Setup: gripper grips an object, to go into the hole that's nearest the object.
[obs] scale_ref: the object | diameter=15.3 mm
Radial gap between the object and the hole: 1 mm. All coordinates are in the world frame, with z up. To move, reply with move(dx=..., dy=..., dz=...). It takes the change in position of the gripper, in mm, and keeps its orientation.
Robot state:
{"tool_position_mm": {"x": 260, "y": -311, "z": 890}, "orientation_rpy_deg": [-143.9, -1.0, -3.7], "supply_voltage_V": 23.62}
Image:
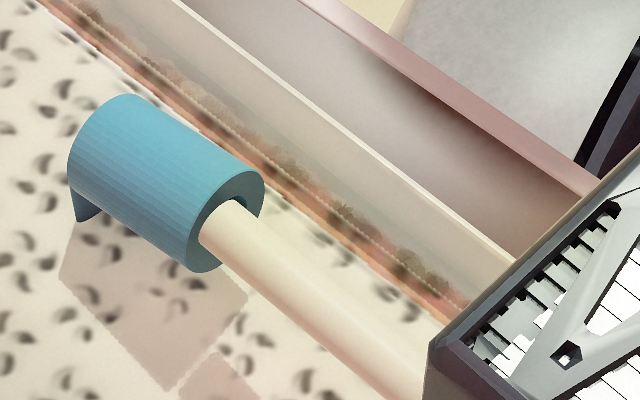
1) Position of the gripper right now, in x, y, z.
{"x": 260, "y": -311, "z": 890}

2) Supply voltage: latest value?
23.62 V
